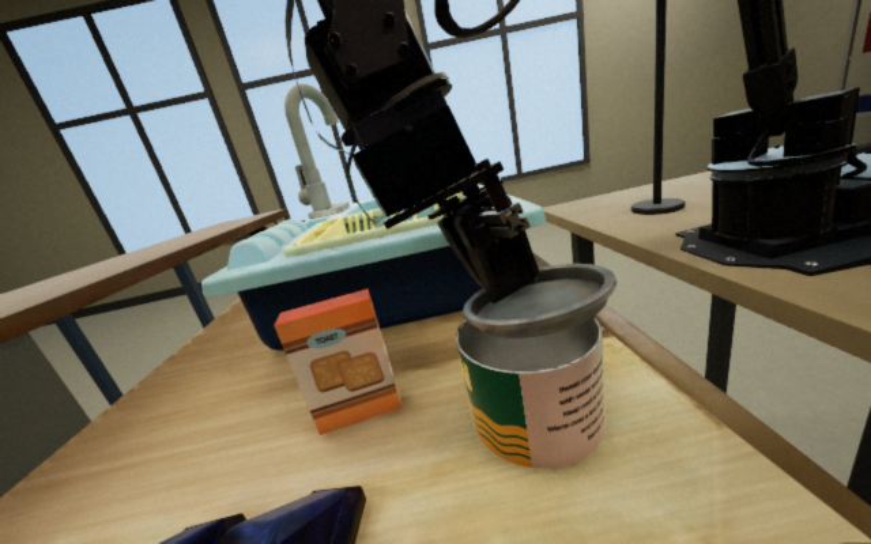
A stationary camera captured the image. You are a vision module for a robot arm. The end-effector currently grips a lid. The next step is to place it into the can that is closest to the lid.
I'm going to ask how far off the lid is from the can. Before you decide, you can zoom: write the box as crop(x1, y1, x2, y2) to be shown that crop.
crop(360, 150, 670, 460)
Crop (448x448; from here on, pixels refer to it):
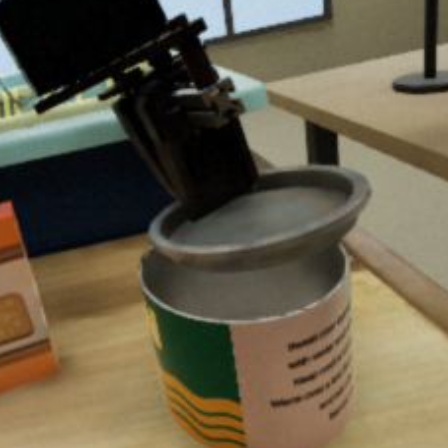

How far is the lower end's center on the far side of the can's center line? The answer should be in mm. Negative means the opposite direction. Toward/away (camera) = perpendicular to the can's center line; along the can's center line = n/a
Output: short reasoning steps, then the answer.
Lower end at [257, 227], can at [237, 258]
Gap along the axis ≈ 8.2 mm
Pushed straight in, it lands at [259, 250]
Its miss has a component of 6.7 px further from the camera
Scale that way ≈ 1.61 px/mm
Offset = 6.7 / 1.61 = 4.2 mm
Final answer: +4.2

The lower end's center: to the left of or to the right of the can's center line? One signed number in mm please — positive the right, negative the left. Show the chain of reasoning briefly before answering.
Lower end at [257, 227], can at [237, 258]
Gap along the axis ≈ 8.2 mm
Pushed straight in, it lands at [259, 250]
Its miss has a component of 23.3 px to the right
Scale that way ≈ 3.23 px/mm
Offset = 23.3 / 3.23 = 7.2 mm
Final answer: +7.2

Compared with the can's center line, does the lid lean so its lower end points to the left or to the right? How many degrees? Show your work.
Lower end at [257, 227]
10 mm back along its center line: [248, 199]
If it were straight, that would be at [254, 199]
The difference has a component of 4.9 px to the left
At about 3.34 px/mm, that's 4.9 / 3.34 = 1.5 mm
Its tail end leans asin(1.5 / 10) = 9° that way, so its lower end points to the right
Final answer: right, 9°

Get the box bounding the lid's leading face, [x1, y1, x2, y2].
[168, 192, 358, 273]

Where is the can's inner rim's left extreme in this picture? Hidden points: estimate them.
[142, 264]

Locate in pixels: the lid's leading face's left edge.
[169, 247]

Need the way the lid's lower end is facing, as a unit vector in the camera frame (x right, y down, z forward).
[0.32, 0.93, 0.19]
